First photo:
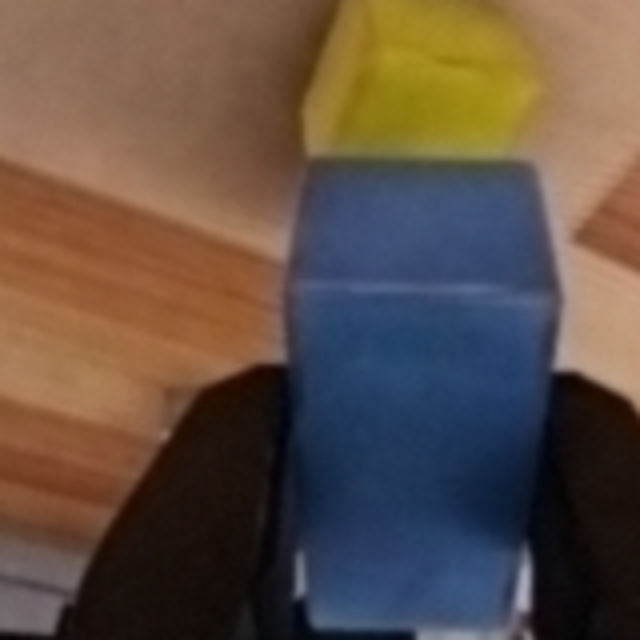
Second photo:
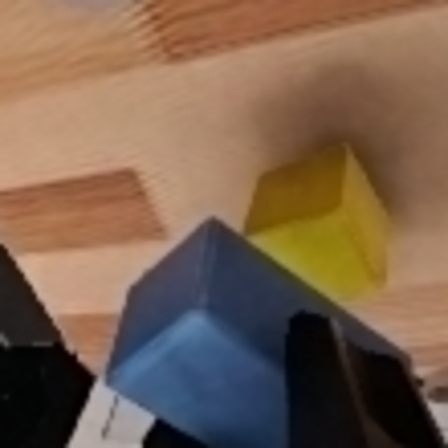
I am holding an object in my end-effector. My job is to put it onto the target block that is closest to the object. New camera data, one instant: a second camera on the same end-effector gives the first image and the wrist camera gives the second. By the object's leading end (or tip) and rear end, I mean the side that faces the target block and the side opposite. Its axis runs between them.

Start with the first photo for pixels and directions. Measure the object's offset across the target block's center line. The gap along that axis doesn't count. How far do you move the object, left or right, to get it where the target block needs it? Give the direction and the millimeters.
9 mm right

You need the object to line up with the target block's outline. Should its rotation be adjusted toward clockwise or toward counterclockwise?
It should be adjusted toward clockwise.

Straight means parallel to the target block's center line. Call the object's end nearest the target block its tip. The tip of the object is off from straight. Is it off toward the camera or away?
away

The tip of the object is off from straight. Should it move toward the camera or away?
toward

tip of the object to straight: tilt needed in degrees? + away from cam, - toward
-5°

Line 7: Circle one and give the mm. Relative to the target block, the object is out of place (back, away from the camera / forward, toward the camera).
Back, away from the camera, 10 mm

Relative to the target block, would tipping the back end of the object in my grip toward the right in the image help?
Yes
